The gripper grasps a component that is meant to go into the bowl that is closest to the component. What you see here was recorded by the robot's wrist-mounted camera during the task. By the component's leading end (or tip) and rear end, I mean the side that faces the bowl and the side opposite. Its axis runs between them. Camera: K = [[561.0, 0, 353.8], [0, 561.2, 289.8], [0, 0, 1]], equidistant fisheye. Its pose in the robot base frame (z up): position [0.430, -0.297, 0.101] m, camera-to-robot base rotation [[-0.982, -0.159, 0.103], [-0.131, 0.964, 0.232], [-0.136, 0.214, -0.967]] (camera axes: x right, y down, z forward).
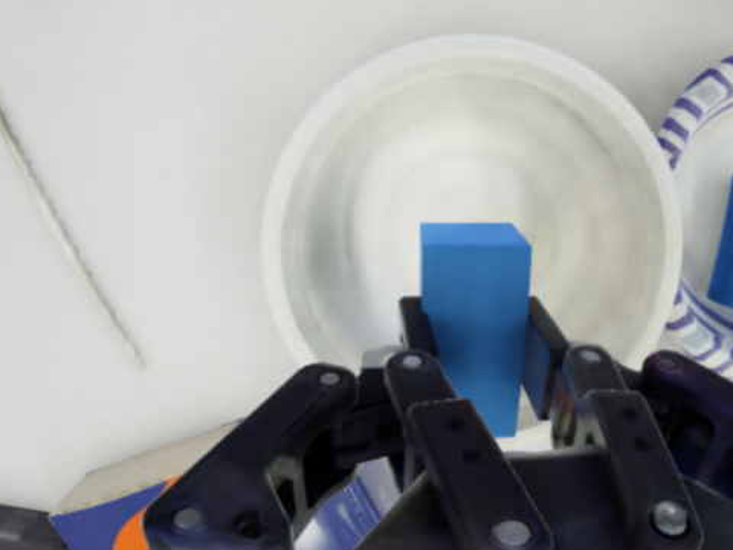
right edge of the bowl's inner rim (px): x=663, y=263
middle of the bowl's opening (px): x=476, y=256

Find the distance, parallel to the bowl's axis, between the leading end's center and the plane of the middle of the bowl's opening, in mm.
Hard to tell from nearly end-on: probably 2 to 23 mm. A look from the side would settle it.

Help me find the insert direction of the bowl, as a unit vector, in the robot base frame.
[0.00, 0.00, -1.00]
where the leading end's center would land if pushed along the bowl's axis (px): x=462, y=301
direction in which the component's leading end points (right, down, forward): [0.09, -0.32, 0.94]
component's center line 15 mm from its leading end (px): x=468, y=329
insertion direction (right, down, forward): [0.14, -0.21, 0.97]

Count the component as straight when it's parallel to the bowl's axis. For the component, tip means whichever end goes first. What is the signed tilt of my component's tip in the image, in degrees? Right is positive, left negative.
-3°

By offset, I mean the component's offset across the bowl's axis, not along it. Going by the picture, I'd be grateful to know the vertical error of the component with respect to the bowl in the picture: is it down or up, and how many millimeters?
Down, 16.4 mm

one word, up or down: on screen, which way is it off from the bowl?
down

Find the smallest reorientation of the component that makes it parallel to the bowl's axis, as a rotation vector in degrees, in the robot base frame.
[6, 3, 0]

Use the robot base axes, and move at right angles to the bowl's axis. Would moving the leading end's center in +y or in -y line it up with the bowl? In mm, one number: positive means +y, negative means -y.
-16.8

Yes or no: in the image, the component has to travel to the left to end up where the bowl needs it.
No

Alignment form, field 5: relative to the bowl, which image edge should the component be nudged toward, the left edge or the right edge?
Right edge

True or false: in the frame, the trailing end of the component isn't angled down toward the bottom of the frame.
False

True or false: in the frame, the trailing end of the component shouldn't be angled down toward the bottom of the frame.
True
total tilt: 7 degrees
